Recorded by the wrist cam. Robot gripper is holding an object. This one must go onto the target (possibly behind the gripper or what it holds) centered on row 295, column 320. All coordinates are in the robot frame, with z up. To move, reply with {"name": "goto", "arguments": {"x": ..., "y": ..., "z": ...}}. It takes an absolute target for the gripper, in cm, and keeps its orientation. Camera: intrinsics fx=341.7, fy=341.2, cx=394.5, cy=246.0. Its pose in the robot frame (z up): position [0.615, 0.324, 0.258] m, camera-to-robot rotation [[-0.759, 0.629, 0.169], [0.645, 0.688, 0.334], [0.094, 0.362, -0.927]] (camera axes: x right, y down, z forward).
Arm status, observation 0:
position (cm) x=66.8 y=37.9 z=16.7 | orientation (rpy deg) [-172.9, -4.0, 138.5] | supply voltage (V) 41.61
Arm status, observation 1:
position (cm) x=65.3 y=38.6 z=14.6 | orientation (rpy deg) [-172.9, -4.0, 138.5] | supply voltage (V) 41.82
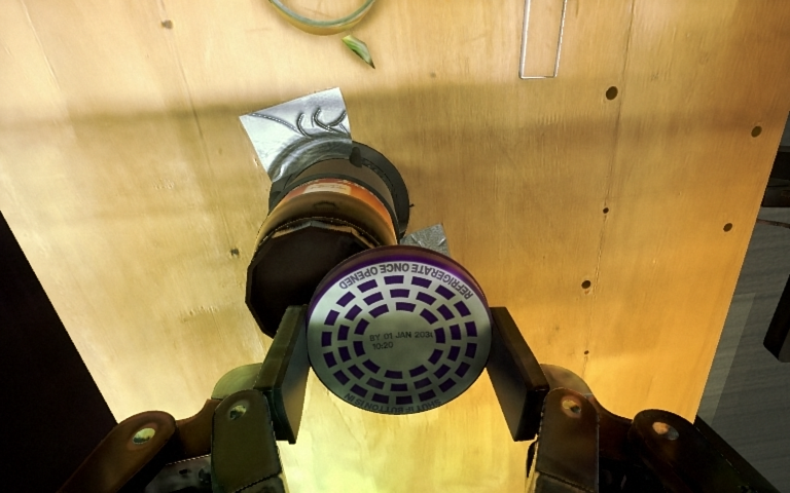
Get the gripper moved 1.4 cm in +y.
{"name": "goto", "arguments": {"x": 65.3, "y": 40.0, "z": 14.6}}
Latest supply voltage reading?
41.82 V
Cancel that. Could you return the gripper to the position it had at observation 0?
{"name": "goto", "arguments": {"x": 66.8, "y": 37.9, "z": 16.7}}
